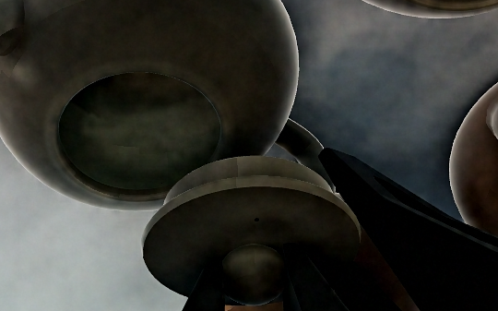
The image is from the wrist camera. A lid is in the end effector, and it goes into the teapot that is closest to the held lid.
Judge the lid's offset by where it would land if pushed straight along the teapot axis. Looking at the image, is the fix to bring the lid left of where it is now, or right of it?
The fix is to bring it left.
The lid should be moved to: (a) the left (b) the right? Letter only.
a
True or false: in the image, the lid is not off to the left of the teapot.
True
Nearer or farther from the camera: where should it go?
farther
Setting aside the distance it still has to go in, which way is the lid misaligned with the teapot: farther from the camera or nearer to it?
Nearer
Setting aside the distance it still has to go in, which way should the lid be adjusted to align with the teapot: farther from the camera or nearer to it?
Farther
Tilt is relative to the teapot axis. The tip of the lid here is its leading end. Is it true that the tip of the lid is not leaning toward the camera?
No
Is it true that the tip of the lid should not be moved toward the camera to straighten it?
Yes
